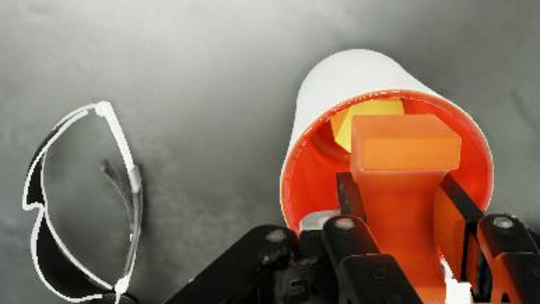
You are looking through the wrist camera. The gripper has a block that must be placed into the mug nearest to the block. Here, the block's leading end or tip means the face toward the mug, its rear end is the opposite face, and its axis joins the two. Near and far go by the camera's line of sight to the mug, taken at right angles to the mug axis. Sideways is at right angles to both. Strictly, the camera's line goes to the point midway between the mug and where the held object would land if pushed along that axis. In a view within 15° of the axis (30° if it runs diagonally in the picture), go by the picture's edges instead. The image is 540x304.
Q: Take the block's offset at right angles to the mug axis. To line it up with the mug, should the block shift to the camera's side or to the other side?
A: the other side
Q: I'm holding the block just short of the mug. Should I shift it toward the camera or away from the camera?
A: I should shift it away from the camera.
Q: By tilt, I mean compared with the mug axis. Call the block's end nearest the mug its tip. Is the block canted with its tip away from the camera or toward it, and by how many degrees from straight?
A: Tip away from the camera, 6°
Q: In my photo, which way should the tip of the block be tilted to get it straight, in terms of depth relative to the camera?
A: Toward the camera
